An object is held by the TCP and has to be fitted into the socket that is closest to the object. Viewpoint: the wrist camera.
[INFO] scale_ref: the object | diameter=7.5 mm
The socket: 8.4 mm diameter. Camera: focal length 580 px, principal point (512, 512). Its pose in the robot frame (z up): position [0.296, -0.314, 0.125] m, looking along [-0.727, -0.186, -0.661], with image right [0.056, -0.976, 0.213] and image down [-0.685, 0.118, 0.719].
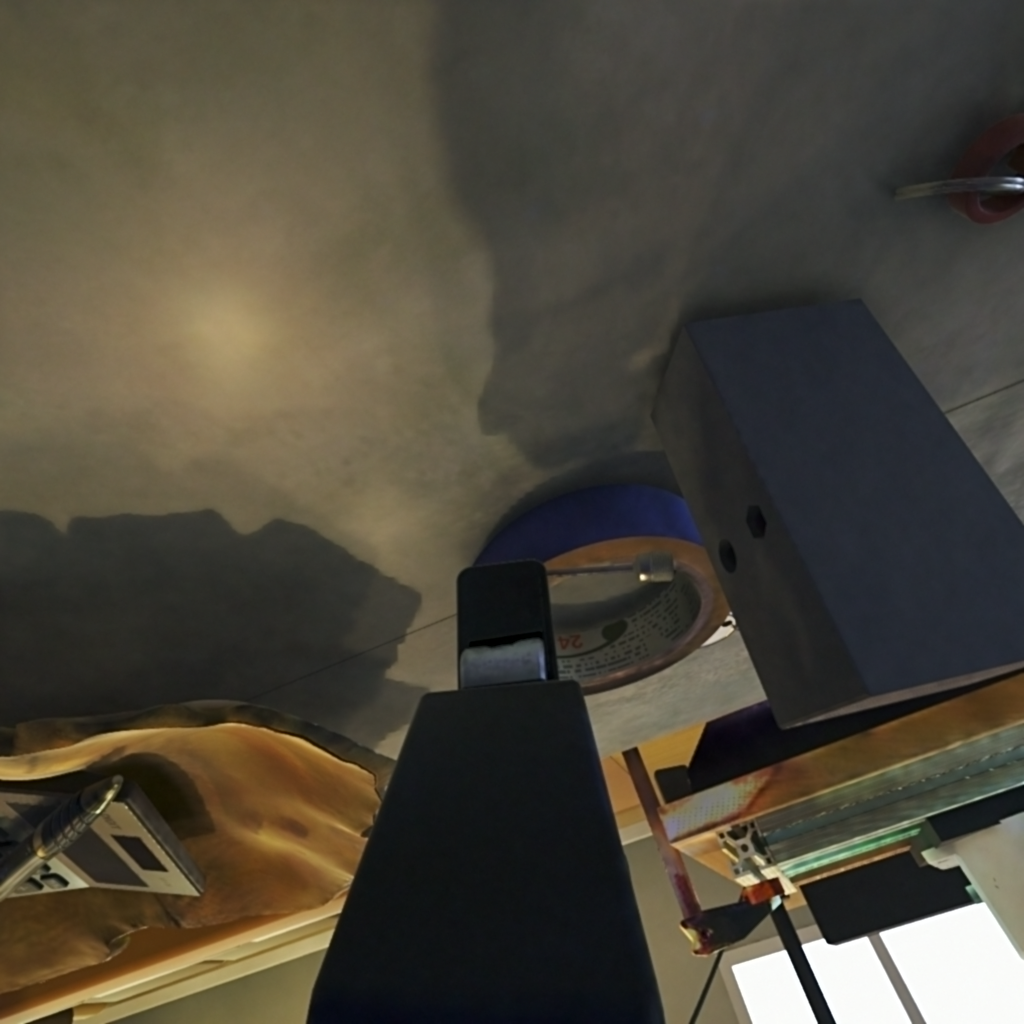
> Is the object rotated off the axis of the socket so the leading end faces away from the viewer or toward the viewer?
Toward
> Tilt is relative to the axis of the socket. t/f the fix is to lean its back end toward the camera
true
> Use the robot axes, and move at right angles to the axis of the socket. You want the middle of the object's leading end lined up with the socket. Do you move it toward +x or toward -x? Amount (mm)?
4.2 mm +x
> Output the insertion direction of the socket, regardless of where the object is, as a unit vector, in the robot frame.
[0.08, -1.00, 0.00]
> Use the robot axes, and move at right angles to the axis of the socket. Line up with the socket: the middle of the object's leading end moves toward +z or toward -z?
+z
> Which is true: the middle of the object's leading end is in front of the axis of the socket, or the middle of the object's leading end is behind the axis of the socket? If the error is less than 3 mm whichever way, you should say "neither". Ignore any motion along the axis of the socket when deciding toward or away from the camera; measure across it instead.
Behind
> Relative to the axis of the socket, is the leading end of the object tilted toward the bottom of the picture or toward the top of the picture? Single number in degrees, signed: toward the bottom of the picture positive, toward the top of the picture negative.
7.5
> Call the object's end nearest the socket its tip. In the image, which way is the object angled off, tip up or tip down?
Tip down
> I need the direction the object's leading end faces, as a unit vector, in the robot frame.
[0.17, -0.96, 0.22]
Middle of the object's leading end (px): (671, 565)
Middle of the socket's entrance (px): (727, 556)
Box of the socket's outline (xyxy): [718, 538, 736, 573]
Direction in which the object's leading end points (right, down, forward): [0.99, -0.08, -0.09]
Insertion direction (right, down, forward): [0.98, -0.17, 0.12]
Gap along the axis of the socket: 12.1 mm
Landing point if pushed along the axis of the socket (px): (717, 556)
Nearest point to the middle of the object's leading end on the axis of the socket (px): (679, 565)
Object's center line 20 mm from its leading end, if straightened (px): (593, 580)
